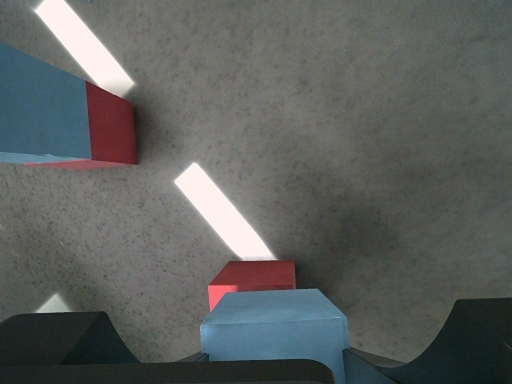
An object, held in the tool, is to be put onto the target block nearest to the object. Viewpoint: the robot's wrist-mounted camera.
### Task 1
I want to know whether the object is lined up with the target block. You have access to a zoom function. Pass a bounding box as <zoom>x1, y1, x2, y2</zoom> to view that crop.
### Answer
<zoom>120, 124, 380, 384</zoom>
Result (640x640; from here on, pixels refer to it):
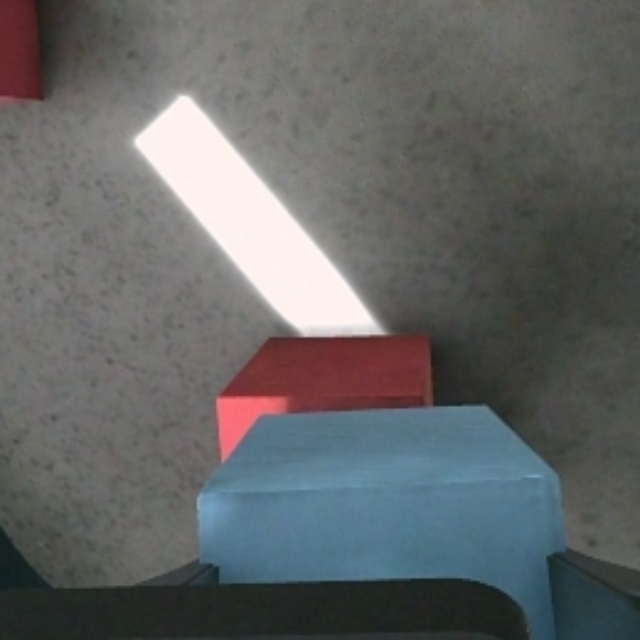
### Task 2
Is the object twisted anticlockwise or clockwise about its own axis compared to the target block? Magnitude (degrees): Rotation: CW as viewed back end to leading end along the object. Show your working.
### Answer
Across its leading end, its midline runs from (258, 535) to (496, 525)
Matched to the target block, that would run from (258, 534) to (496, 525)
So it's rolled about 0°
Answer: 0°
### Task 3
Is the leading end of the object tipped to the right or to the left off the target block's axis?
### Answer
left
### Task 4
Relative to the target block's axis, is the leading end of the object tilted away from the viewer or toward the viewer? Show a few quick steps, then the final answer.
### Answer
If it were straight, the object would be seen about 32° from end-on
It's seen about 20° from end-on
Its back end leans 32 - 20 = 12° toward the viewer, so its leading end points away from the viewer
Answer: away
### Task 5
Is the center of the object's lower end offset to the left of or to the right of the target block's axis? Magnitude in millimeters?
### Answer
15.4 mm right
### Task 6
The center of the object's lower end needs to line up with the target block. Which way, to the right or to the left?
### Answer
left
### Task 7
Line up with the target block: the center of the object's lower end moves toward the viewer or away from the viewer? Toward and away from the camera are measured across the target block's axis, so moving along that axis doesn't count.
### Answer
away
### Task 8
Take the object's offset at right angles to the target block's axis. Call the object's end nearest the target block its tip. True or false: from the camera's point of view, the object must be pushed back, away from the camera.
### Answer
True
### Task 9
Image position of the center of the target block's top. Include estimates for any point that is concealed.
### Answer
(324, 501)
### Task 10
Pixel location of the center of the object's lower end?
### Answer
(377, 530)
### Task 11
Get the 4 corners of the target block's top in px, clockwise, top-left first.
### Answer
(215, 396), (425, 395), (437, 610), (229, 601)
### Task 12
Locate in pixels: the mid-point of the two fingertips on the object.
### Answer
(374, 550)
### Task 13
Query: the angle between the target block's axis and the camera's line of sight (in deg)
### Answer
31
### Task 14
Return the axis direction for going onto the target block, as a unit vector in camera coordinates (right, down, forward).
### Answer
[0.14, -0.04, 0.99]
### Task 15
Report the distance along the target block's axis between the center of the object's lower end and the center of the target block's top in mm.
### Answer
13.4 mm
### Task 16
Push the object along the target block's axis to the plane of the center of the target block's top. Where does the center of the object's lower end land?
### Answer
(380, 502)
